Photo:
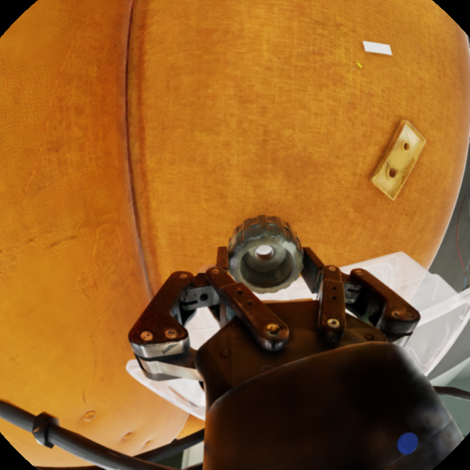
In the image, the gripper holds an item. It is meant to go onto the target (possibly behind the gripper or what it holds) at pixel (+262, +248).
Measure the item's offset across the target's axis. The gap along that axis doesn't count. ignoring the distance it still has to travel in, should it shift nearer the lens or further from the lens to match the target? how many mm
further from the lens, 11 mm
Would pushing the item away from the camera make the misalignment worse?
No
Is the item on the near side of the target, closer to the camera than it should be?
Yes
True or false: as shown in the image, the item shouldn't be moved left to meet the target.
False
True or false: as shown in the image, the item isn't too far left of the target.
True
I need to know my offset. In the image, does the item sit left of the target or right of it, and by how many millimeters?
Right of it, 2 mm
